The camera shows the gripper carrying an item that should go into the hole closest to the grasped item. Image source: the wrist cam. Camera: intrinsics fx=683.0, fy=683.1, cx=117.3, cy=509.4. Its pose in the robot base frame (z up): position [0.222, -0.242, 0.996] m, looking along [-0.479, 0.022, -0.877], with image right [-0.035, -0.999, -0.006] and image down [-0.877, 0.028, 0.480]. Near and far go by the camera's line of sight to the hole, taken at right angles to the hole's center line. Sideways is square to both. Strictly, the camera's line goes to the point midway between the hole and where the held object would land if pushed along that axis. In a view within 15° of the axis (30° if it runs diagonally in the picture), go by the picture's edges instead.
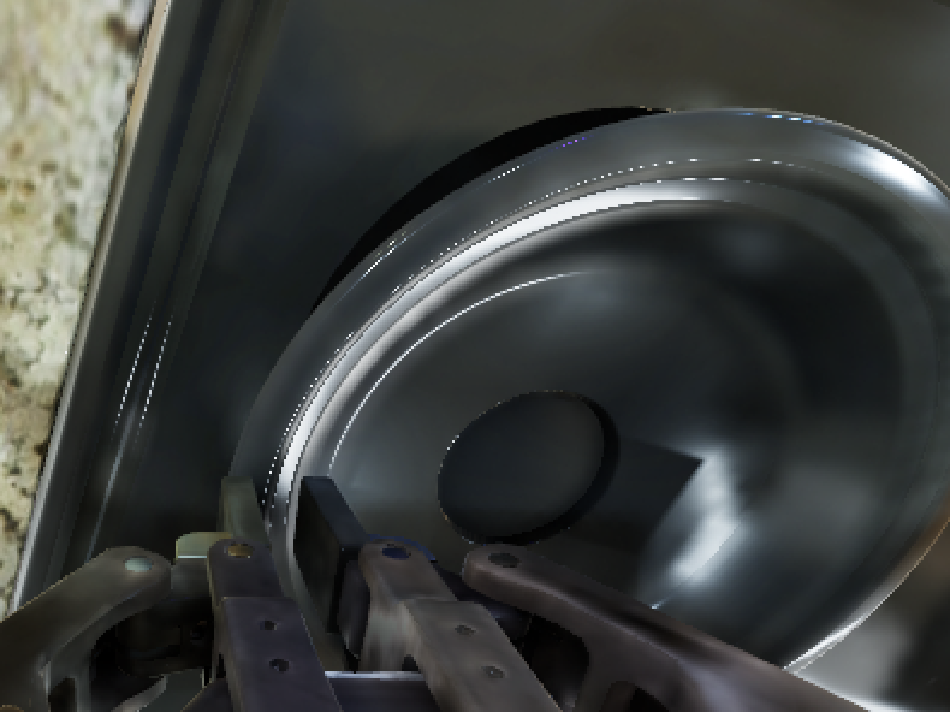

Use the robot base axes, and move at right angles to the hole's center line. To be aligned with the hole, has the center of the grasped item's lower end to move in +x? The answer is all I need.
Yes
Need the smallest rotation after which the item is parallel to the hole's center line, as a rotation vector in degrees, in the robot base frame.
[-1, -1, 0]
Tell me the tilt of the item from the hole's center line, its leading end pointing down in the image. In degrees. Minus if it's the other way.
1.3
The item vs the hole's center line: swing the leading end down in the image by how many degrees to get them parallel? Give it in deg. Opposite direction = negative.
-1.3
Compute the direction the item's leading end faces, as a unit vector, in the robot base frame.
[-0.01, 0.02, -1.00]
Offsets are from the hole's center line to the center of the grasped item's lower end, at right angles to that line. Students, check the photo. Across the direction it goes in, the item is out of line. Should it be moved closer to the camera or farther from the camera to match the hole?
Farther
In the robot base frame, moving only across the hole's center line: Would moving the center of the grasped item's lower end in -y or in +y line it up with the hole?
-y
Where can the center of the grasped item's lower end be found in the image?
[517, 466]
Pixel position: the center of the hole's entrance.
[533, 405]
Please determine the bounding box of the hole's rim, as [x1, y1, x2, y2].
[277, 106, 819, 611]
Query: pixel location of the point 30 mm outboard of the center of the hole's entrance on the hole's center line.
[588, 441]
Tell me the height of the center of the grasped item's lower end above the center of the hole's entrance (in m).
0.0261 m
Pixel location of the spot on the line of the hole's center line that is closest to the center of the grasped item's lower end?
[580, 436]
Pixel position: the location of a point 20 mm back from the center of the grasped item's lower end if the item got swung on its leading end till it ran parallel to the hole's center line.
[555, 498]
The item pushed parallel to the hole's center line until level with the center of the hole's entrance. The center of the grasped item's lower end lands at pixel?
[477, 433]
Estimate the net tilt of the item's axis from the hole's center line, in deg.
1.4°
